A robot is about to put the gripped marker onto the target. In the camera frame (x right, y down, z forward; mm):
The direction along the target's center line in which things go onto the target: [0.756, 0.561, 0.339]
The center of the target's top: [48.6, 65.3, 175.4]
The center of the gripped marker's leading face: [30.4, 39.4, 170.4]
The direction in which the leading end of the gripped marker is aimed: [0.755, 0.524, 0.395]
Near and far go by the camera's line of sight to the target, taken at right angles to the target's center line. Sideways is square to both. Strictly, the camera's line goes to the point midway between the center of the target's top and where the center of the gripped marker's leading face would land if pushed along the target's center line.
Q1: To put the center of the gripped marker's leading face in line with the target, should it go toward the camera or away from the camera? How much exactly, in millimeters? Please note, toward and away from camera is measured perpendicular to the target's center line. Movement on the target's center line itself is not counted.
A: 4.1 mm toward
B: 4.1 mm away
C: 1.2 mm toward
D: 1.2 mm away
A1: A
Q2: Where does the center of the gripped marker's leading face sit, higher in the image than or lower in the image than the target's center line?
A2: Higher
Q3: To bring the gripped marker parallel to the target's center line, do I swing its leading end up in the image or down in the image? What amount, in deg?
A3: 2 degrees down
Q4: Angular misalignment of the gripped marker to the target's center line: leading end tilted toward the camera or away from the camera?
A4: Away
